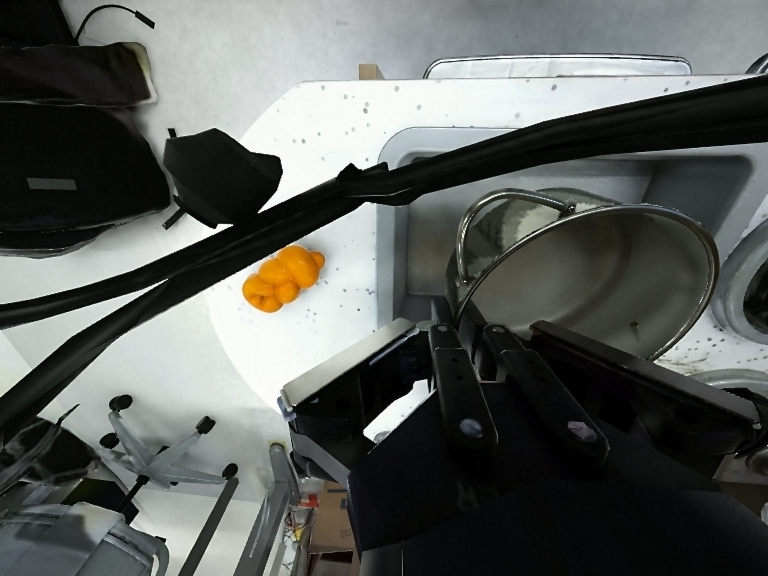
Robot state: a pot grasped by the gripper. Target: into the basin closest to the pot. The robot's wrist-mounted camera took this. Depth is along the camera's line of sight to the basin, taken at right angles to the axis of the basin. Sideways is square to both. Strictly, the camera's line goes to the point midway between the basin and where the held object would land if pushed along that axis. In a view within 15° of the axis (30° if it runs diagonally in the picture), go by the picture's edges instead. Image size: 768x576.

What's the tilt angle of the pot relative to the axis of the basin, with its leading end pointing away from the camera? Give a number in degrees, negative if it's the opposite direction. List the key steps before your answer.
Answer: If it were straight, the pot would be seen about 32° from end-on
It's seen about 40° from end-on
Its tail end leans 40 - 32 = 8° away from the camera, so its leading end points towards the camera
Answer: -8
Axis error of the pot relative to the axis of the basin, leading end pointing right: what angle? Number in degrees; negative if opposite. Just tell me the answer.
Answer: -1
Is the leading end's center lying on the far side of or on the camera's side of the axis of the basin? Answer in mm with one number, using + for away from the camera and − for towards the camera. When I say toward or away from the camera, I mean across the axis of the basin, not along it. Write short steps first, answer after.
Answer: Leading end at [524, 268], basin at [538, 266]
Gap along the axis ≈ 19.4 mm
Pushed straight in, it lands at [516, 257]
Its miss has a component of 20.0 px towards the camera
Scale that way ≈ 1.13 px/mm
Offset = 20.0 / 1.13 = 17.7 mm
Answer: -17.7
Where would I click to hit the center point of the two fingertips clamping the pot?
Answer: [451, 311]
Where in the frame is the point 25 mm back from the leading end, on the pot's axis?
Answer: [541, 287]
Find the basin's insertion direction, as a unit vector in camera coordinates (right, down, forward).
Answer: [0.09, -0.49, 0.87]
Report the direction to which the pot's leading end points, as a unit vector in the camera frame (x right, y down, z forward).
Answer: [-0.02, -0.55, 0.83]
